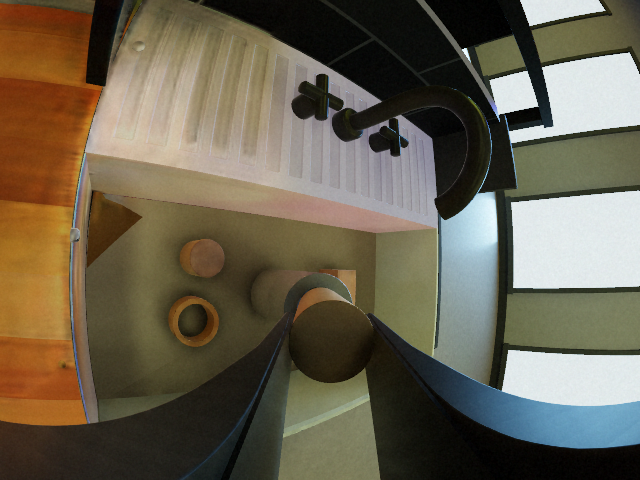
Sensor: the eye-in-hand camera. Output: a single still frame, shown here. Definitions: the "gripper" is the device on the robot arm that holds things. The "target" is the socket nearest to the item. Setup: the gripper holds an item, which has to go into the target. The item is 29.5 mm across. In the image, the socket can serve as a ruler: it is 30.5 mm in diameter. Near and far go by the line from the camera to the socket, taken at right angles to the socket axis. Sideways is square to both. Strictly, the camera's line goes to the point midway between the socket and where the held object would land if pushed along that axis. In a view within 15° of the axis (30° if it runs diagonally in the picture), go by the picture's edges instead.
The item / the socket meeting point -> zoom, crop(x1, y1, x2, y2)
crop(230, 200, 480, 450)
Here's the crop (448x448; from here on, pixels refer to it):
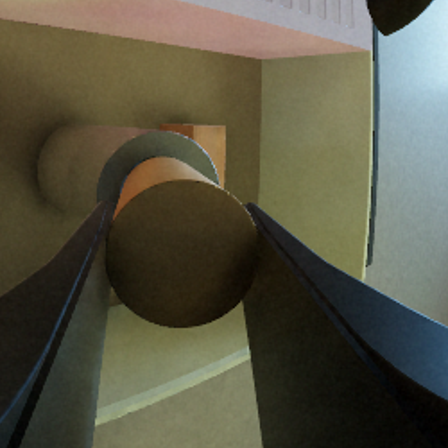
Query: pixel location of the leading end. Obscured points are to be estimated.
(162, 197)
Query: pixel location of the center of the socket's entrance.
(160, 196)
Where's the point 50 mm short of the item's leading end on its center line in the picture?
(170, 220)
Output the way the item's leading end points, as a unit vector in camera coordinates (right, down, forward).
[-0.04, 0.12, 0.99]
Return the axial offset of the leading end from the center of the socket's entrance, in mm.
4 mm
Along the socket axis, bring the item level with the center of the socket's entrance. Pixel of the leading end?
(159, 195)
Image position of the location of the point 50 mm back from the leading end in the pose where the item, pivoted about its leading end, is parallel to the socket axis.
(220, 224)
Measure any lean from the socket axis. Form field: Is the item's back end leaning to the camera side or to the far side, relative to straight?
The back end leans 15° to the camera side.
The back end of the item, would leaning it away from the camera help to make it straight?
Yes
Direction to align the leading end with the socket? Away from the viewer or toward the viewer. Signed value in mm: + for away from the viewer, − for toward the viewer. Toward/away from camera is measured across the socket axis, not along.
0
